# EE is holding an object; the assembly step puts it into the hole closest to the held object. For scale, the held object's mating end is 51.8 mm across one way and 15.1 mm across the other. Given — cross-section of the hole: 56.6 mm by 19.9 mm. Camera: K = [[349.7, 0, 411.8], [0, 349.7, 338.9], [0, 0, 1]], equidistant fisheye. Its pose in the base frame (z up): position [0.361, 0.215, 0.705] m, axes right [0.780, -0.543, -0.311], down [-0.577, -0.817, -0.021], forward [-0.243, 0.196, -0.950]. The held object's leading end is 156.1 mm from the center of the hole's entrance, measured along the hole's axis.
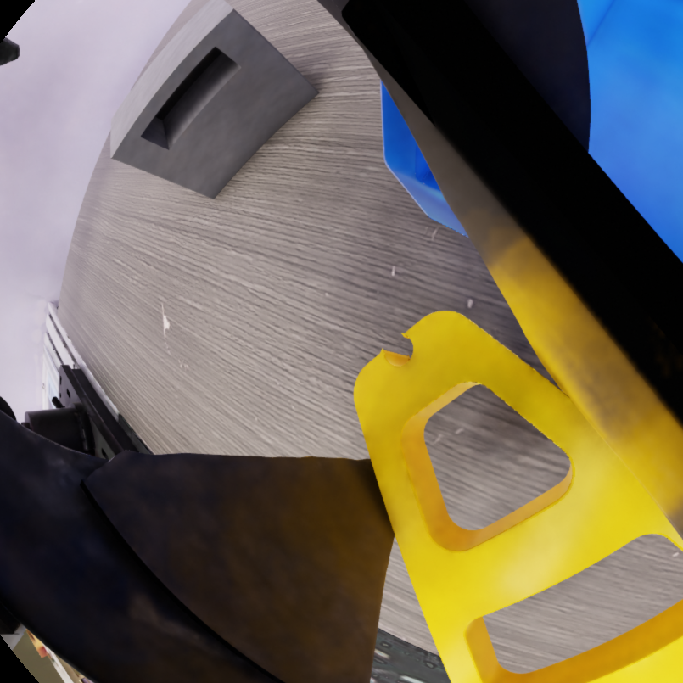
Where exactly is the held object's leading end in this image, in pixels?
[404, 344]
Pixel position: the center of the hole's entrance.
[188, 100]
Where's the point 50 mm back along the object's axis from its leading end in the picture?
[512, 508]
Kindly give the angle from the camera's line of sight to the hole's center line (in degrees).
26 degrees
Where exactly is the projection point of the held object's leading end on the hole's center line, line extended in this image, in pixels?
[323, 391]
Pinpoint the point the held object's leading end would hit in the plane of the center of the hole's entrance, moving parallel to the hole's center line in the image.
[235, 81]
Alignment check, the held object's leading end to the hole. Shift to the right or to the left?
left
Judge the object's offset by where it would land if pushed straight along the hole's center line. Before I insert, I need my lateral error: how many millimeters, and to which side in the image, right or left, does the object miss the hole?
24.3 mm, right
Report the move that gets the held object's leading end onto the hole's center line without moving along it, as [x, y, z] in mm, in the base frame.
[-20.8, 0.0, 13.1]
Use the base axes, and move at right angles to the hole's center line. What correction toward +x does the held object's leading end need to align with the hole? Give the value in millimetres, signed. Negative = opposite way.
-20.8
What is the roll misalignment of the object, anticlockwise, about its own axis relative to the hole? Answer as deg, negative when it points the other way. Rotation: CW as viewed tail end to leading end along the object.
0
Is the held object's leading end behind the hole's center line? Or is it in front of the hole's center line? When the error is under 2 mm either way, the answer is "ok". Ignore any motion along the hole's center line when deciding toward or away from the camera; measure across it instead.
behind
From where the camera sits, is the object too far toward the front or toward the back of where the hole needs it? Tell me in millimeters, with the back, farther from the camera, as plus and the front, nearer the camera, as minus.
+3.6 mm
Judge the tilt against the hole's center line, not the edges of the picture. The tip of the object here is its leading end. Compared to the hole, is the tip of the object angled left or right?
Right.
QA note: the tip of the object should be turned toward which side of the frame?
Left
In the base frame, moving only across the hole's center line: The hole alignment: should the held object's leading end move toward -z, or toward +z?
+z
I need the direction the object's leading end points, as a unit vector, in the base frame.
[-0.04, 0.98, -0.17]
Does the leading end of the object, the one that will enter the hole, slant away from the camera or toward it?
away
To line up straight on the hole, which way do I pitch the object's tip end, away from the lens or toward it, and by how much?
Toward the lens, 10°
